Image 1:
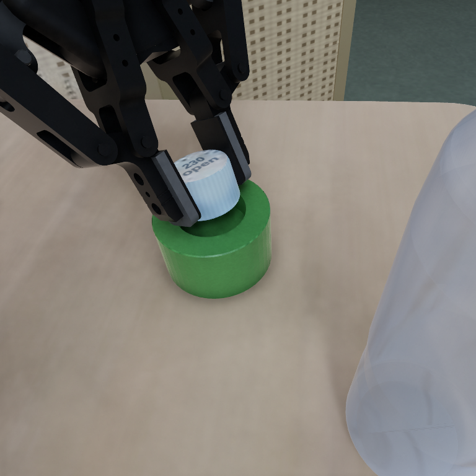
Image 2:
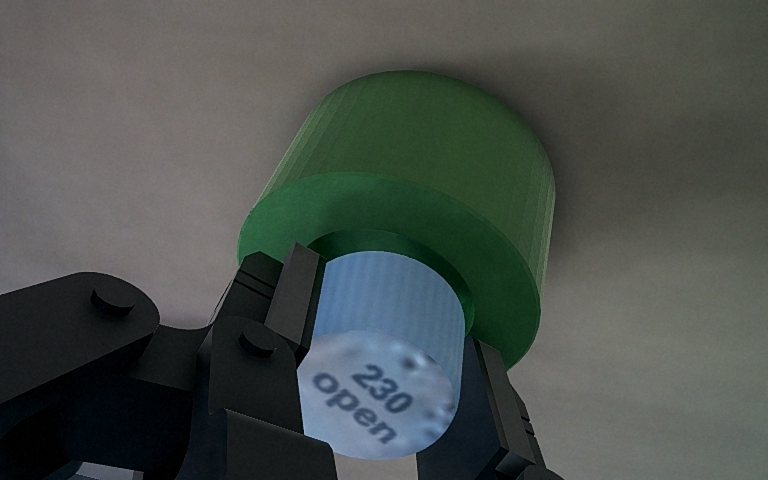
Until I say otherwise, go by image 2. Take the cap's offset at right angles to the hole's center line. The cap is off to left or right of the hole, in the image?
Right

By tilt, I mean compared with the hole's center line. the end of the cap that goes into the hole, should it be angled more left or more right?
right

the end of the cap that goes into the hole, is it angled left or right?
left

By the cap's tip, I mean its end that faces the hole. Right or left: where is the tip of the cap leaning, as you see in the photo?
left

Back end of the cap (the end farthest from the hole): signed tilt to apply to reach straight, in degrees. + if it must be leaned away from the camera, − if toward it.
11.9°

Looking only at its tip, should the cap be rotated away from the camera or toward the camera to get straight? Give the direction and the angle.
Toward the camera, 11.9°
